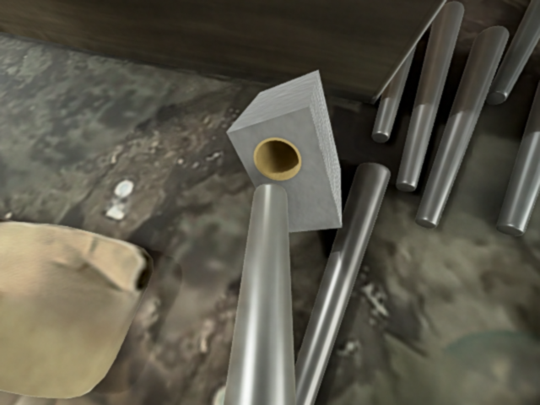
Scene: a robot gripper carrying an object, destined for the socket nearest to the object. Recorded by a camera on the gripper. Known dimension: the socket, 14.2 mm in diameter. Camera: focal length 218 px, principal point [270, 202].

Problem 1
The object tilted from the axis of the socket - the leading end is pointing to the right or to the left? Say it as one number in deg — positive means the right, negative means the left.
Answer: -13

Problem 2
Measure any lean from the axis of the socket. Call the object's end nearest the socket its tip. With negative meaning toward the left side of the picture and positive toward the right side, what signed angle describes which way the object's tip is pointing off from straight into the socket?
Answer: -13°

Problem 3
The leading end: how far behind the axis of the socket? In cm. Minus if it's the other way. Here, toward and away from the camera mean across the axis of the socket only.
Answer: 0.62

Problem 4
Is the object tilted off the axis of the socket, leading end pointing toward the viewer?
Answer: Yes

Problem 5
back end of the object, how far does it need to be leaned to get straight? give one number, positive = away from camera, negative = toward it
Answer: -8°
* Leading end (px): [270, 192]
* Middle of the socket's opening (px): [277, 160]
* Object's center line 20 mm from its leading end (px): [267, 251]
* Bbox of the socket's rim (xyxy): [256, 140, 298, 178]
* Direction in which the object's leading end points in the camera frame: [0.04, -0.80, 0.60]
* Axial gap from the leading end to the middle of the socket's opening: 0.91 cm
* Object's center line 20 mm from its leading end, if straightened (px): [253, 242]
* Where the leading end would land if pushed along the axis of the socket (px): [276, 176]
